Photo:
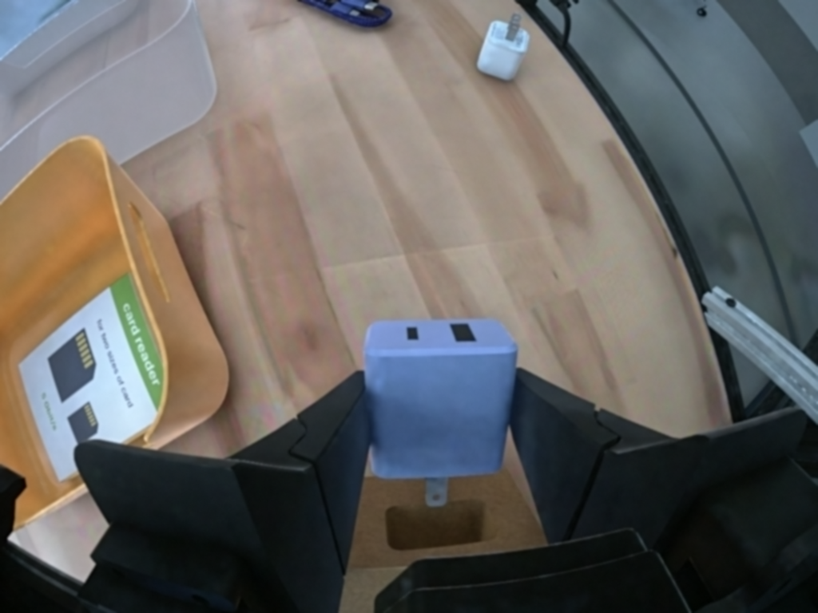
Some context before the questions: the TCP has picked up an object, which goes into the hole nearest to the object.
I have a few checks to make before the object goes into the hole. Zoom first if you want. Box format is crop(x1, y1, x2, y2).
crop(230, 193, 650, 613)
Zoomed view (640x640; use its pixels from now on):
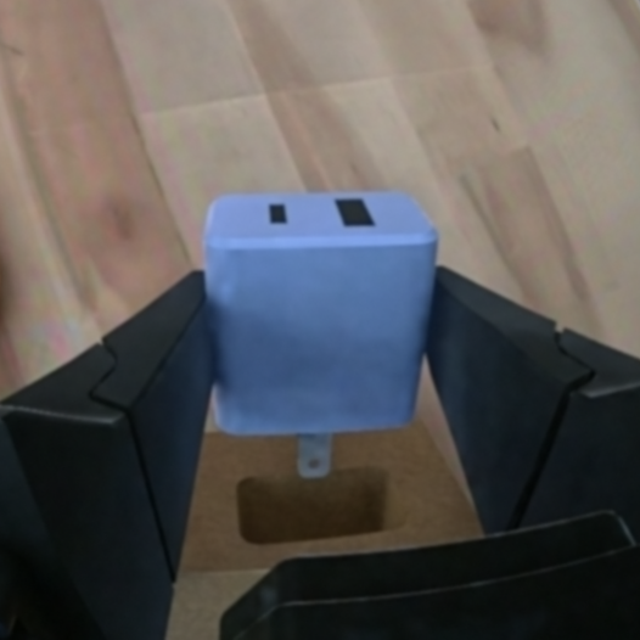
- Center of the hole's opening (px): [319, 503]
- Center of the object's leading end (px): [310, 454]
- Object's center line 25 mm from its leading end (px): [314, 363]
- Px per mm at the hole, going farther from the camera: 2.7
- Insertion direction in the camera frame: [0.00, 0.98, 0.21]
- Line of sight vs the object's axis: 45°
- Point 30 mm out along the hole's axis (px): [325, 406]
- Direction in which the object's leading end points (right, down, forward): [0.01, 0.95, 0.30]
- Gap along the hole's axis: 20.9 mm
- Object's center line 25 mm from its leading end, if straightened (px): [314, 356]
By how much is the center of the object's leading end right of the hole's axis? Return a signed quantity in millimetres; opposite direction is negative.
-2.7
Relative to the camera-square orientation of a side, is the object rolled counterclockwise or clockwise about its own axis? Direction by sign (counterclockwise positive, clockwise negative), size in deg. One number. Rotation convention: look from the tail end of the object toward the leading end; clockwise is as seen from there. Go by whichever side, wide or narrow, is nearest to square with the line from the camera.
6
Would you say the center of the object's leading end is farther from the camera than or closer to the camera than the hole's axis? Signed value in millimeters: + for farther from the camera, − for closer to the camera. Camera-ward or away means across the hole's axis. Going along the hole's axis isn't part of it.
-5.7
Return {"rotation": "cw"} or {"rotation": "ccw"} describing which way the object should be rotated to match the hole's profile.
{"rotation": "ccw"}
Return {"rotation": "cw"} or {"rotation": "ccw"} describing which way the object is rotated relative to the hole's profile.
{"rotation": "cw"}
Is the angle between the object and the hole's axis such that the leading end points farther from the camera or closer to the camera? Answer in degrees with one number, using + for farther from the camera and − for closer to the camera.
6
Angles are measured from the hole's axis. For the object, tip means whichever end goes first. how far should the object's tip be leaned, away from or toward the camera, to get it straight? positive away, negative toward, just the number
-6°
